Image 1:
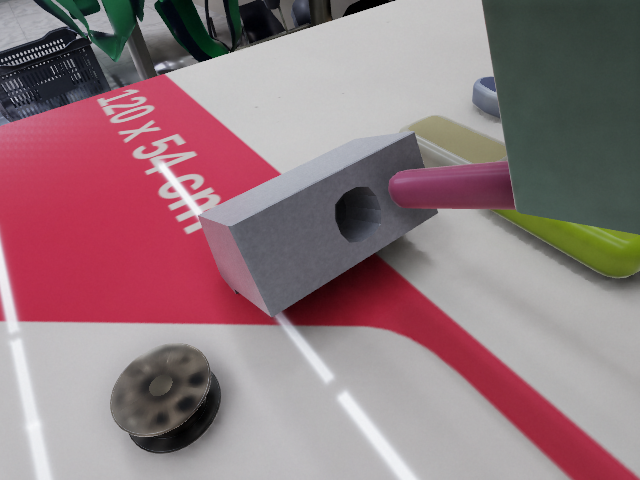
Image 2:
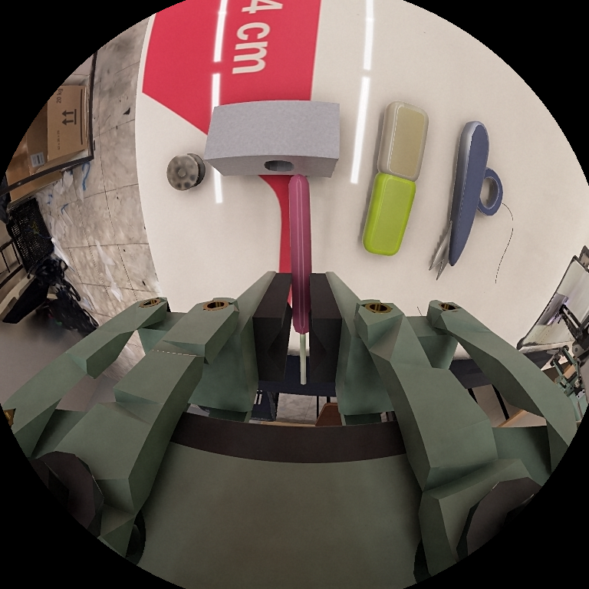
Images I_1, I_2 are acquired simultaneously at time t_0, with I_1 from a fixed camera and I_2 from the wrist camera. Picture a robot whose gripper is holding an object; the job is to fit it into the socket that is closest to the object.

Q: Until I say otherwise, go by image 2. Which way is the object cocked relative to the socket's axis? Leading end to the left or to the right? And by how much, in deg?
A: 5° left
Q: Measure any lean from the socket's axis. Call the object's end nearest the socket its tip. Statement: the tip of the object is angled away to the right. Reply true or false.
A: false
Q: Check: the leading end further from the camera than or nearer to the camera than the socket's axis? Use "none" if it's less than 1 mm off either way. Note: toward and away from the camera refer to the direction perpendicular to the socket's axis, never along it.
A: nearer
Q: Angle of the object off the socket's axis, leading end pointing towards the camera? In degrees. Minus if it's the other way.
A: -2
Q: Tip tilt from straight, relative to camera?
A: 2° away from the camera.
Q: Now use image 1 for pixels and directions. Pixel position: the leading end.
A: (394, 189)
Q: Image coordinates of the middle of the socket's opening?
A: (358, 214)
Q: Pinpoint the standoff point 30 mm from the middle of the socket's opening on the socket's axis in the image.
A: (431, 225)
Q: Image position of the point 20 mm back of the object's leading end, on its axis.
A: (450, 187)
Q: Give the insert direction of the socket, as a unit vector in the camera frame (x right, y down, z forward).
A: [-0.48, -0.13, 0.87]
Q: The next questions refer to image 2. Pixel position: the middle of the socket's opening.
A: (279, 166)
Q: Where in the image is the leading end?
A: (298, 174)
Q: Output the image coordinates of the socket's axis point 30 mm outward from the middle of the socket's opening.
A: (274, 221)
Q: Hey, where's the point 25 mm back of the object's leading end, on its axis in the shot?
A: (300, 223)
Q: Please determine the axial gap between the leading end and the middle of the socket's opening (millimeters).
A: 6
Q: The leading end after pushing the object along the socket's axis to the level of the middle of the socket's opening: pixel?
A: (299, 164)
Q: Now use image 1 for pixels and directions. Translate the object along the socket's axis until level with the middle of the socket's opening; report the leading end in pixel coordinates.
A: (382, 189)
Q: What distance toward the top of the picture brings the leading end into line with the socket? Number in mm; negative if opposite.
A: -8
